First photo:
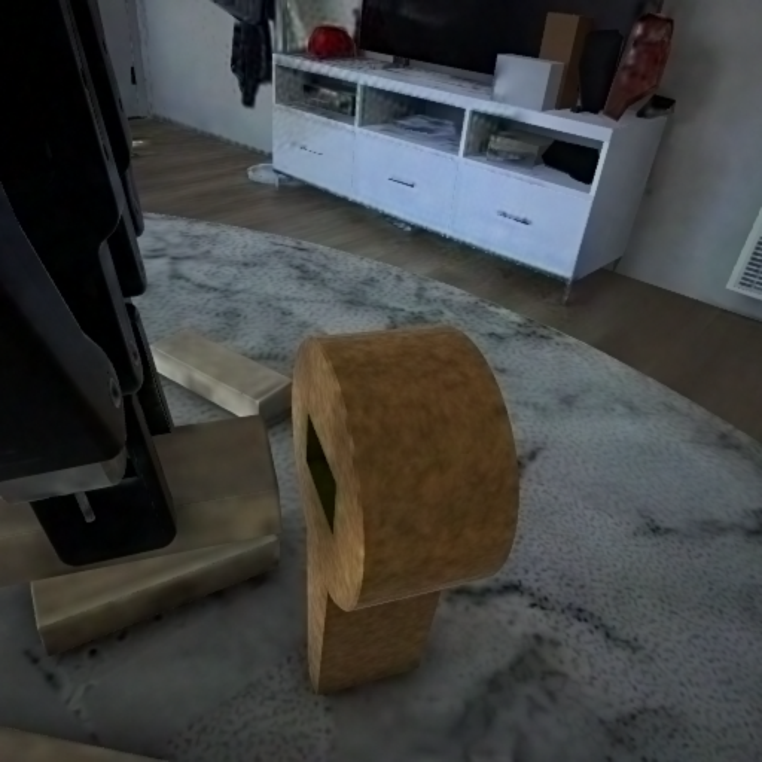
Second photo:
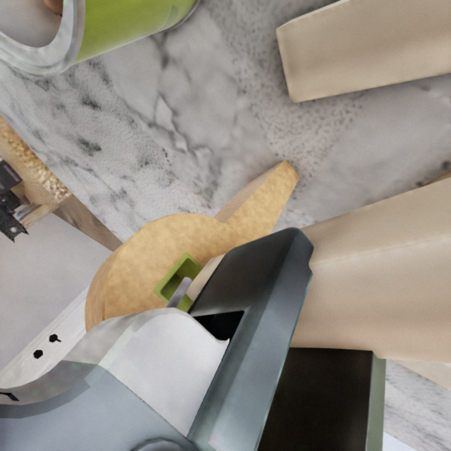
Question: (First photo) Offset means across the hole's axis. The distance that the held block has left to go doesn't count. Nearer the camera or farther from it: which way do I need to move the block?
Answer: Nearer the camera.

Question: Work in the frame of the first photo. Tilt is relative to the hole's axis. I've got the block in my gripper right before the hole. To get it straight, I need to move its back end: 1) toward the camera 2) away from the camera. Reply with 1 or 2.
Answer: 1

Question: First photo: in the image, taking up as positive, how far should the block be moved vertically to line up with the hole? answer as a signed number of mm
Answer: -1.8 mm
